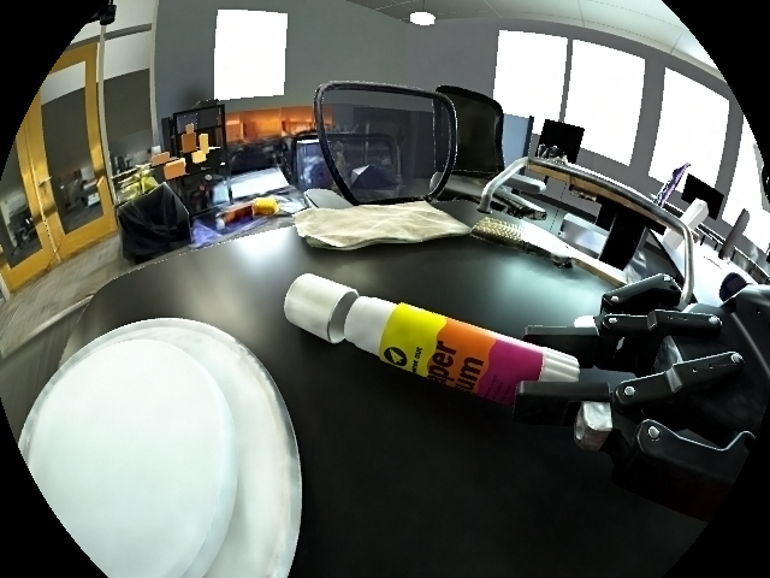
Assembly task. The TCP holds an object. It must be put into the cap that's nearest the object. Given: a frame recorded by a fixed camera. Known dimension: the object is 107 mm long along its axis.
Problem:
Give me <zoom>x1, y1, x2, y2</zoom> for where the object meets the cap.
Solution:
<zoom>320, 200, 570, 450</zoom>
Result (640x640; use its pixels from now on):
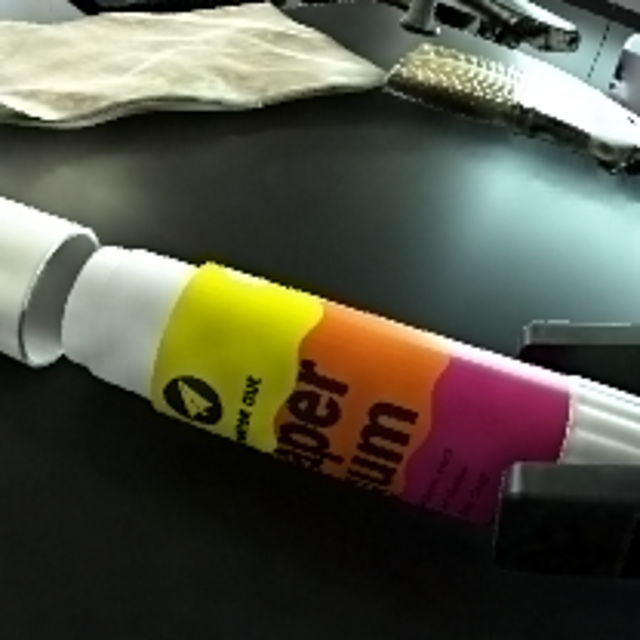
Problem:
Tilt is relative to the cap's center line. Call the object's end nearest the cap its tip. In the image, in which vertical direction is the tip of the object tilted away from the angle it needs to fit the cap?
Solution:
Down
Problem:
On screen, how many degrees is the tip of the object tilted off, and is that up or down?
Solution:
2°, down
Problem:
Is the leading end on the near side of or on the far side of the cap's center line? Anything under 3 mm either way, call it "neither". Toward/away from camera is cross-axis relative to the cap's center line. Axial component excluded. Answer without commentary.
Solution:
neither
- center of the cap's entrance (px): [63, 298]
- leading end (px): [92, 303]
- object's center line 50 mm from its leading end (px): [336, 389]
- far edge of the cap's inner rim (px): [88, 309]
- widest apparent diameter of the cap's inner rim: 137 px
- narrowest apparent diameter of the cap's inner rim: 59 px
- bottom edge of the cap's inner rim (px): [37, 362]
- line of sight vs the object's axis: 66 degrees
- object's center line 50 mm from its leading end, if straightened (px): [333, 397]
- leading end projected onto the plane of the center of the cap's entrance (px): [62, 290]
